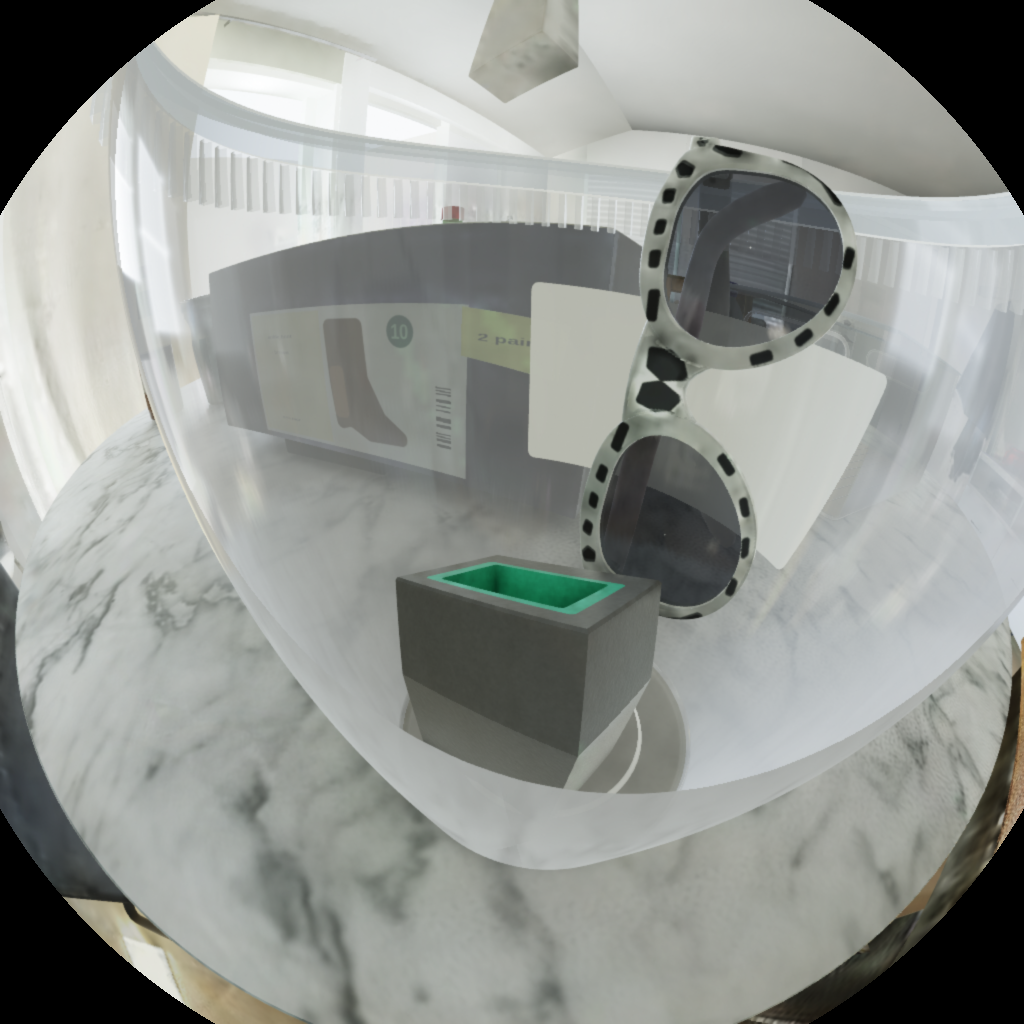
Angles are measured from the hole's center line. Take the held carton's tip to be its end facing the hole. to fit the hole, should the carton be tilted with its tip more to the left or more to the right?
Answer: right

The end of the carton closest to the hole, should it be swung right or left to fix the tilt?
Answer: It should be swung right.
